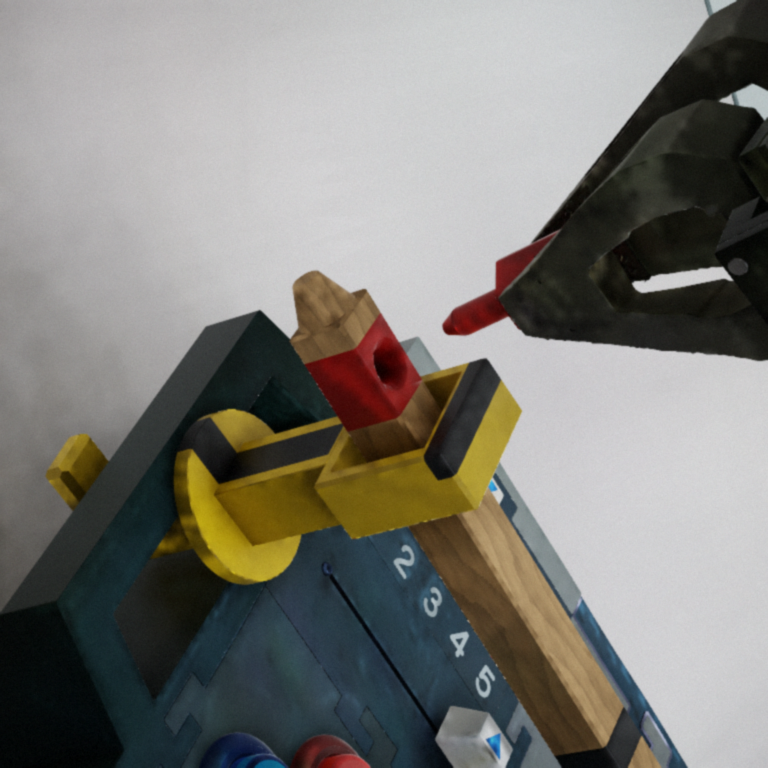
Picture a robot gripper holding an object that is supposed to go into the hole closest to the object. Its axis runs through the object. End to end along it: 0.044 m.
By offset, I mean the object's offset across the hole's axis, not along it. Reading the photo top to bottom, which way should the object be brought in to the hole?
Toward the bottom

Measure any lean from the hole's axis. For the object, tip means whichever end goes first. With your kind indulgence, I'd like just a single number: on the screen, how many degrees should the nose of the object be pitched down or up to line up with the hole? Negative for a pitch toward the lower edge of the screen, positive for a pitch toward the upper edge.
+6.7°

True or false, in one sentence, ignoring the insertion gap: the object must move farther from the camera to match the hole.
False, it must not move farther from the camera.

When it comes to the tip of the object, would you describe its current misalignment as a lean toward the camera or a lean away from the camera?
Away

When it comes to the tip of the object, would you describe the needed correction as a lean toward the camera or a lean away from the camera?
Toward
